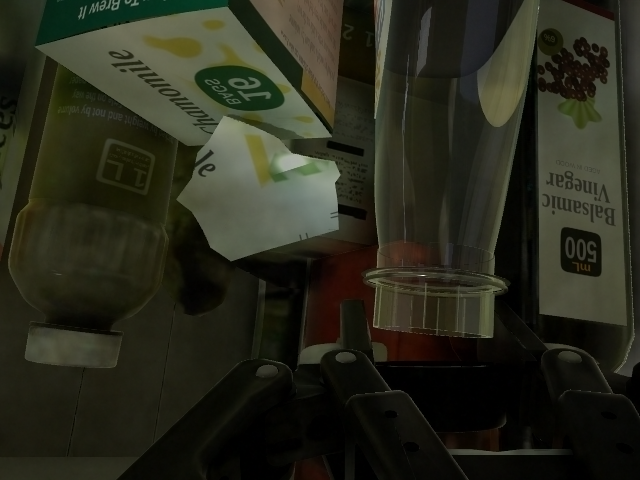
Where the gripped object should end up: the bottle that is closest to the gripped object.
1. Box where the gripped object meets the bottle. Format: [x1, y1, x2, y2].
[290, 250, 520, 480]
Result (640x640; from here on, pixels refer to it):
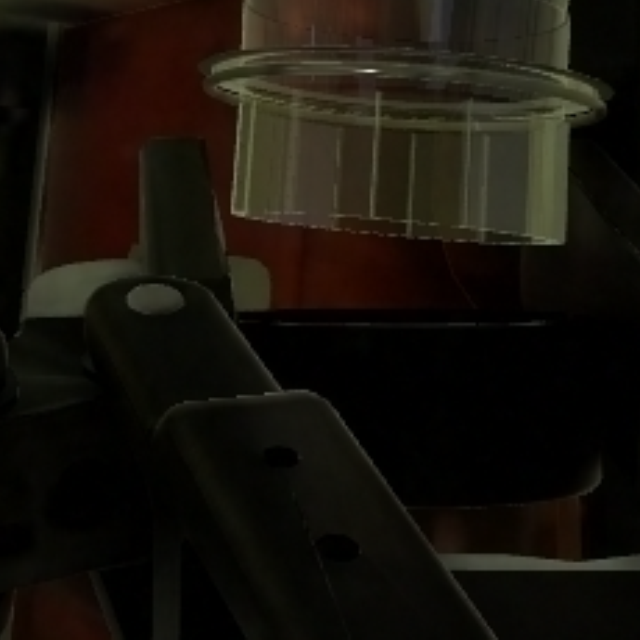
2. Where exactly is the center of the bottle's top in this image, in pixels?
(391, 228)
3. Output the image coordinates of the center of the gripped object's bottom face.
(391, 314)
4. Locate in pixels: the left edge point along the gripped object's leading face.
(196, 312)
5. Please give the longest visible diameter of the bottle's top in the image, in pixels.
332
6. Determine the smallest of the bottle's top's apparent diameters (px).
16
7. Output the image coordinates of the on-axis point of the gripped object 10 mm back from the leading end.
(394, 414)
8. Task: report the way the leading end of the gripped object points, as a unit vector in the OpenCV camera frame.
[0.00, -0.98, 0.19]
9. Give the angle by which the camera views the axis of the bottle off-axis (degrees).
87
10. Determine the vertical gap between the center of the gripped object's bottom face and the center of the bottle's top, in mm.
8.9
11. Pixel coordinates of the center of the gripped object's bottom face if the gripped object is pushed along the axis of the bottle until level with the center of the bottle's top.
(395, 227)
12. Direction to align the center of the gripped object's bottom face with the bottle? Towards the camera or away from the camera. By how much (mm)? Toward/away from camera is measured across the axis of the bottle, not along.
Hard to tell from this view: somewhere between 17.0 mm towards and 8.0 mm away. A closer look or another angle would help.
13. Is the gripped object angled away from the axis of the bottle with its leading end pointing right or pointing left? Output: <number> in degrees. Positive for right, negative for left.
-5
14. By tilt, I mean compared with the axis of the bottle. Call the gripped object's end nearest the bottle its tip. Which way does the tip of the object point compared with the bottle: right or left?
Left
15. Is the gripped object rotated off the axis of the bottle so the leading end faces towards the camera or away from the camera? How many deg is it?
2° towards
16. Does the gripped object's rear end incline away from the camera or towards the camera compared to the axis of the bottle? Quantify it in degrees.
2° away
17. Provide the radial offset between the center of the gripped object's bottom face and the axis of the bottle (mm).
1.9
